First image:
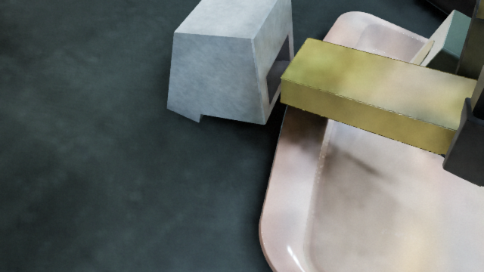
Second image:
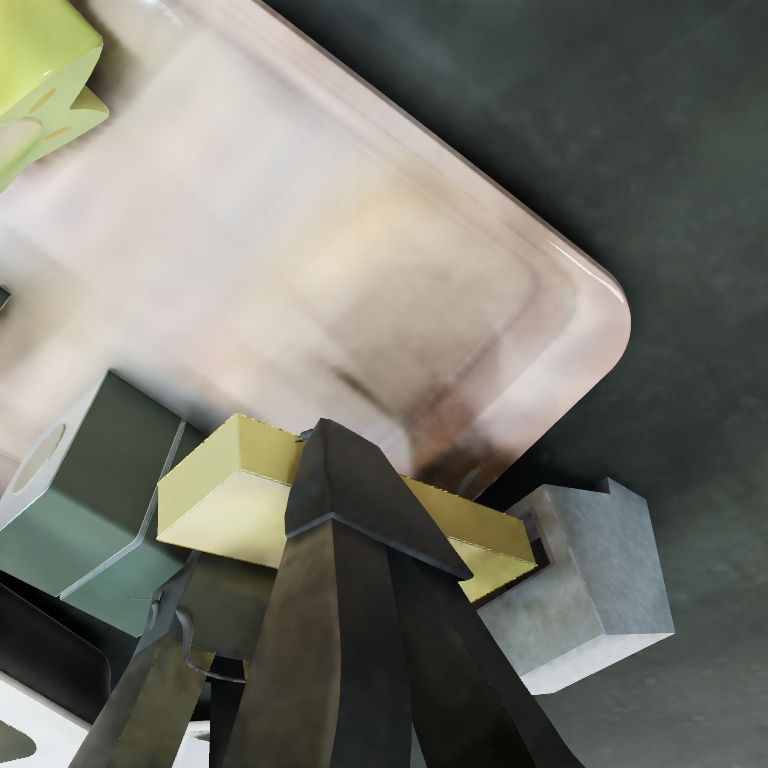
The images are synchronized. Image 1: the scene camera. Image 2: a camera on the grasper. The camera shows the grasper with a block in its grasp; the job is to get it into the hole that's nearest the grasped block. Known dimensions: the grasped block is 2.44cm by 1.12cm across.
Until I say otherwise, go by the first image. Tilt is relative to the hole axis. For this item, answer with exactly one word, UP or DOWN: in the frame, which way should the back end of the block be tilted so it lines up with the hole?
UP
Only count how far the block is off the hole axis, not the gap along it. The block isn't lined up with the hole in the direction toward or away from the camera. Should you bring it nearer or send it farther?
Farther
